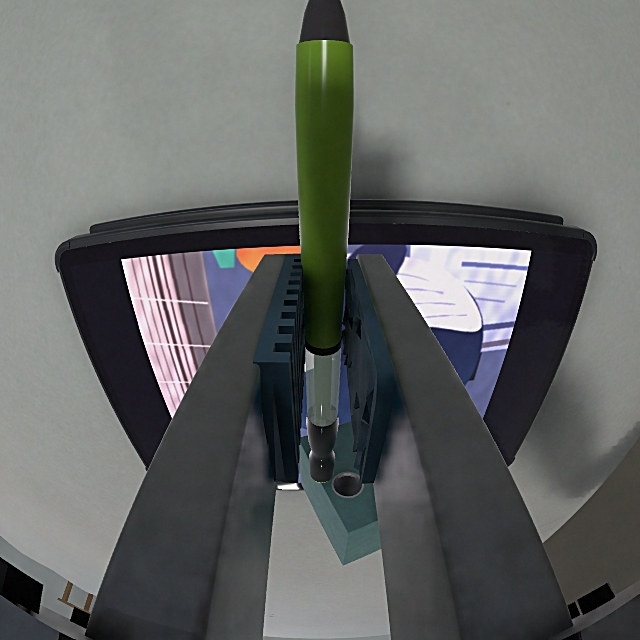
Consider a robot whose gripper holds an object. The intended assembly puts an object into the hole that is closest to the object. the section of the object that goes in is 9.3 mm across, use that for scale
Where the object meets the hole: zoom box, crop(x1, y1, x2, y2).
crop(250, 380, 380, 510)
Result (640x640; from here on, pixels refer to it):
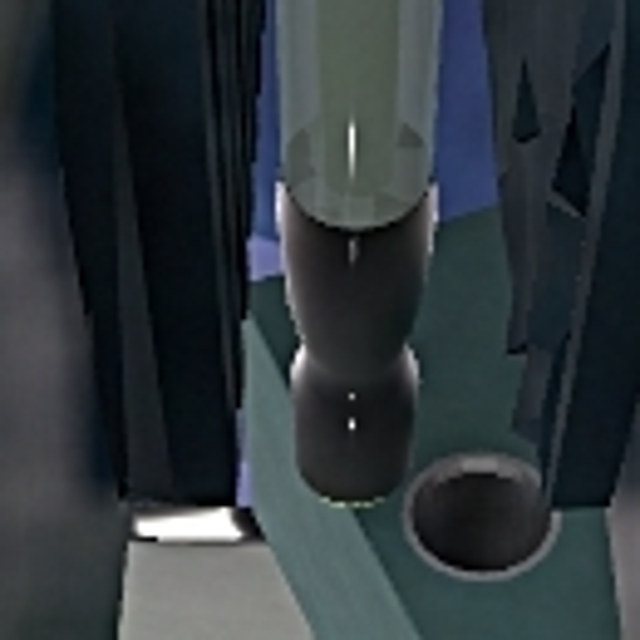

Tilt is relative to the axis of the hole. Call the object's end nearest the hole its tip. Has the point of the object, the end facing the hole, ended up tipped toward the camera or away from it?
Away from it

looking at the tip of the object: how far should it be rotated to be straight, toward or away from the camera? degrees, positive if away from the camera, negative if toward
-7.8°

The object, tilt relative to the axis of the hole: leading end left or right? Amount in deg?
Left, 0.8°

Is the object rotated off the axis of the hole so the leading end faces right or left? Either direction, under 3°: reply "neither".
neither

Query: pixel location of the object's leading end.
[353, 461]

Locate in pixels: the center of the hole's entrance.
[481, 514]

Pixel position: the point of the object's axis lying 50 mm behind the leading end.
[357, 65]

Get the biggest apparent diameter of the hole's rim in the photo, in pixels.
140 px

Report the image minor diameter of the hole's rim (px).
113 px

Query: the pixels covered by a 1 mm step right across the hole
11.9

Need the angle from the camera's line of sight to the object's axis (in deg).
26.4°

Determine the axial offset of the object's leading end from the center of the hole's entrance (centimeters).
0.80 cm

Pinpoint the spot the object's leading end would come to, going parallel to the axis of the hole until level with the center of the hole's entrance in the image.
[353, 512]
